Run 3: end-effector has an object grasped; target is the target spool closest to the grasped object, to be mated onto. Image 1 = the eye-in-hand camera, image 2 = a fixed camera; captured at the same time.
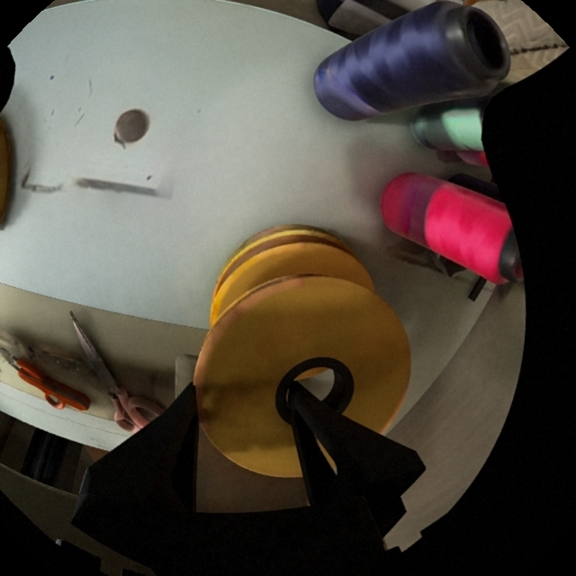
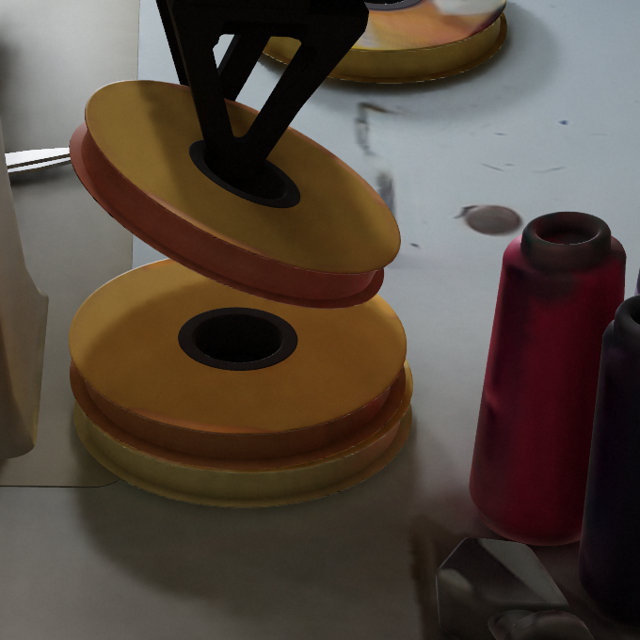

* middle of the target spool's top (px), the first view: (298, 325)
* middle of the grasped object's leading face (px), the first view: (307, 382)
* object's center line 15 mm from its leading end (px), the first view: (316, 395)
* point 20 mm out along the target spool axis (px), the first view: (305, 343)
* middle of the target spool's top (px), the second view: (237, 337)
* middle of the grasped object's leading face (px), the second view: (227, 210)
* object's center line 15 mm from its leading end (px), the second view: (245, 174)
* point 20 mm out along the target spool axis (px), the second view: (239, 289)
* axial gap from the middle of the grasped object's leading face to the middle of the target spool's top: 49 mm
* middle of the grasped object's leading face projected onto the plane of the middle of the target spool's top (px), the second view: (224, 330)
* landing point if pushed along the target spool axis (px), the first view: (289, 329)
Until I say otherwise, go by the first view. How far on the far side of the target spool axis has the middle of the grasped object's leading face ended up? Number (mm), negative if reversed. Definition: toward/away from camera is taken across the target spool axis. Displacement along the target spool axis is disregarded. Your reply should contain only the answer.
+1
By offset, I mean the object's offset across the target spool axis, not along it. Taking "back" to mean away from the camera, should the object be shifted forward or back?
forward
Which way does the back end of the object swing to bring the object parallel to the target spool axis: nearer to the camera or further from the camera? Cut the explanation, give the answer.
further
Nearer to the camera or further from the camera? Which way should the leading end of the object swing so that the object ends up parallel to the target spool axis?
nearer
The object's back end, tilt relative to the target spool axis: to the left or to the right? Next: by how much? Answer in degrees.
right, 9.2 degrees
